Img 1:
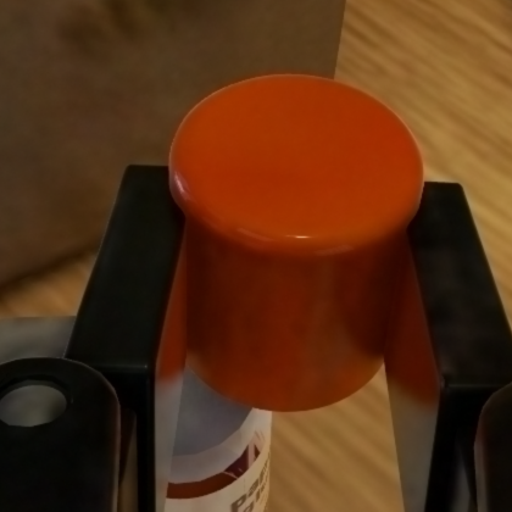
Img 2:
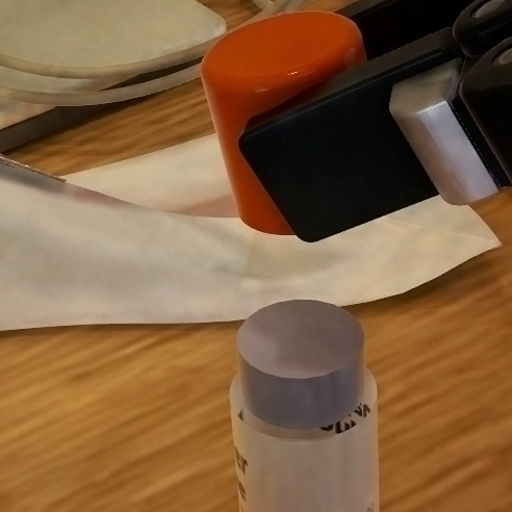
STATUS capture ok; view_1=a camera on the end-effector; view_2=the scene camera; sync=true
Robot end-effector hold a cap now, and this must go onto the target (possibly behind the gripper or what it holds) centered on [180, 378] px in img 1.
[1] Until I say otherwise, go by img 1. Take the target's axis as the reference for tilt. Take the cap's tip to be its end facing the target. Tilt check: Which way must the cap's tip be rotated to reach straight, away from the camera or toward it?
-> The tip must be rotated 10° away from the camera.
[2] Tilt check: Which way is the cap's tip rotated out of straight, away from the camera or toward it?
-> The tip is rotated 10° toward the camera.
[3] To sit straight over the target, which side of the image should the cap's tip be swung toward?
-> Right
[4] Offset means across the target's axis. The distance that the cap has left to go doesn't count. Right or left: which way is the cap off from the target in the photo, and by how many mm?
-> Right, 13 mm
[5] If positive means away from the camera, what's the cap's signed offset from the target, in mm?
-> -2 mm
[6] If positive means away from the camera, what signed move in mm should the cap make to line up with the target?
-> +2 mm
